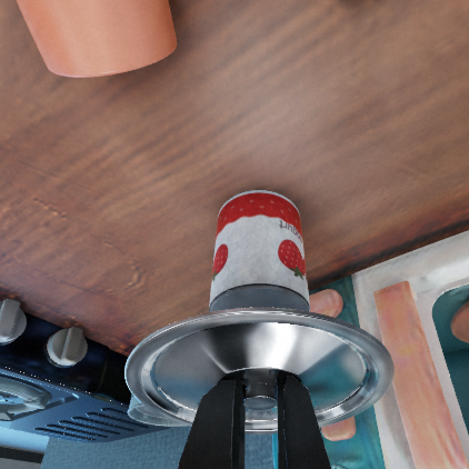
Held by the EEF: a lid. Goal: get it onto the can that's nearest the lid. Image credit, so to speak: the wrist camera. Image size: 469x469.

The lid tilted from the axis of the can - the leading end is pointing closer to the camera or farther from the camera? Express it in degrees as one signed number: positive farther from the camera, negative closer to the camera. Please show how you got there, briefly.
Leading end at [260, 380]
10 mm back along its center line: [260, 405]
If it were straight, that would be at [260, 406]
The difference has a component of 0.8 px closer to the camera
At about 0.83 px/mm, that's 0.8 / 0.83 = 1.0 mm
Its rear end leans asin(1.0 / 10) = 6° that way, so its leading end points farther from the camera
Answer: 6
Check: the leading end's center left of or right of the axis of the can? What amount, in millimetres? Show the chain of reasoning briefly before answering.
Leading end at [260, 380], can at [259, 317]
Gap along the axis ≈ 30.5 mm
Pushed straight on, it lands at [259, 313]
Its miss has a component of 0.1 px right
Scale that way ≈ 2.27 px/mm
Offset = 0.1 / 2.27 = 0.0 mm
Answer: 0.0 mm
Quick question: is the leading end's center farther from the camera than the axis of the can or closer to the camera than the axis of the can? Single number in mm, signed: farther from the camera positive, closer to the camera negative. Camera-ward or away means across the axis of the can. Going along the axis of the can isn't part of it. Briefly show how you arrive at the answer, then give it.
Leading end at [260, 380], can at [259, 317]
Gap along the axis ≈ 30.5 mm
Pushed straight on, it lands at [259, 313]
Its miss has a component of 4.6 px closer to the camera
Scale that way ≈ 1.17 px/mm
Offset = 4.6 / 1.17 = 3.9 mm
Answer: -3.9
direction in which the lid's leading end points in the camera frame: [-0.01, -0.77, 0.63]
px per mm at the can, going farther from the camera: 1.1
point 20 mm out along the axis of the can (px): [259, 359]
